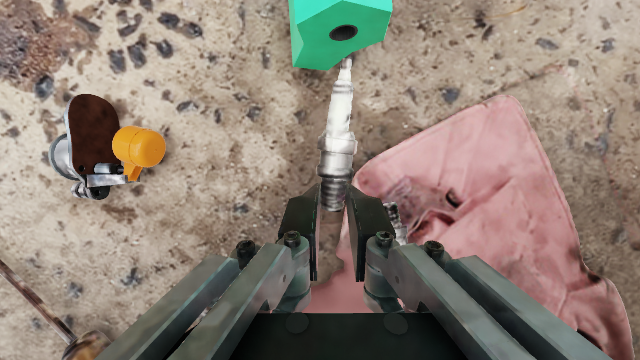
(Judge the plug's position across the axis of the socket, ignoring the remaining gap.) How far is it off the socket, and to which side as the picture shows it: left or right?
0.8 mm to the right

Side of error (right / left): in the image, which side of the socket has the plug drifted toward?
Right

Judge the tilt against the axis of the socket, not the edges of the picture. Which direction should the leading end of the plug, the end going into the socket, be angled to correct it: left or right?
left

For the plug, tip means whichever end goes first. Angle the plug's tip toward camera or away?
away

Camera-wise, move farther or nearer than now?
Farther

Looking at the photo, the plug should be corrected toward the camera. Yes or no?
No

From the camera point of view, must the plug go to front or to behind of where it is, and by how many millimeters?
To behind, 9.2 mm
